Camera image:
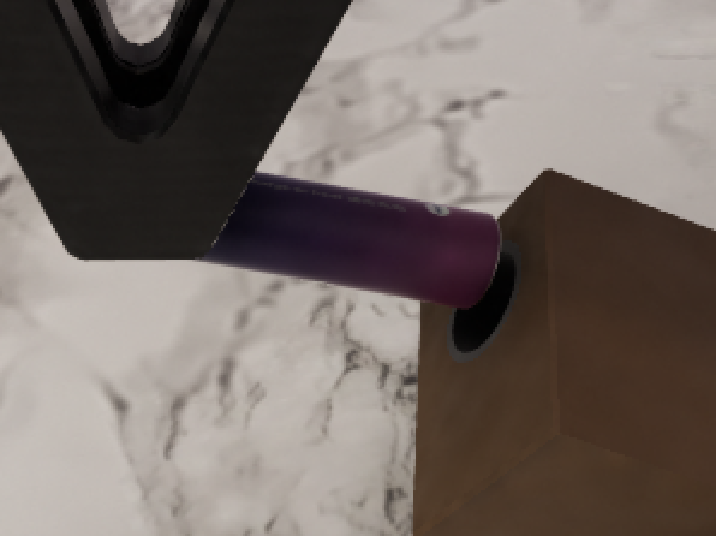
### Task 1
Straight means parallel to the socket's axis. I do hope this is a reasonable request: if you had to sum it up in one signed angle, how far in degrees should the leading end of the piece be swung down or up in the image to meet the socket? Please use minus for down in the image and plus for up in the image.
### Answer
-9°

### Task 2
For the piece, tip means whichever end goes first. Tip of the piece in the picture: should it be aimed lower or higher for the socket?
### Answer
lower

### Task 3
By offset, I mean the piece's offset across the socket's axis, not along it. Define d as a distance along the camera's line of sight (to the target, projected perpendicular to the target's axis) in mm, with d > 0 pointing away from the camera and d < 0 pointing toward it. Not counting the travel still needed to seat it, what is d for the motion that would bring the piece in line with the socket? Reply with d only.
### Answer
3

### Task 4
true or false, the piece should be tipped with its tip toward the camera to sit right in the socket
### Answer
false

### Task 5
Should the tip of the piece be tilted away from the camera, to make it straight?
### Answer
Yes

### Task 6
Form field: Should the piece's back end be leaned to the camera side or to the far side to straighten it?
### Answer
The back end should be leaned 2° to the camera side.

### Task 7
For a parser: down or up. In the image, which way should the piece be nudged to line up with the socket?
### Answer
down

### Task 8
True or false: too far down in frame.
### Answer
False

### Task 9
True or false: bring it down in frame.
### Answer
True
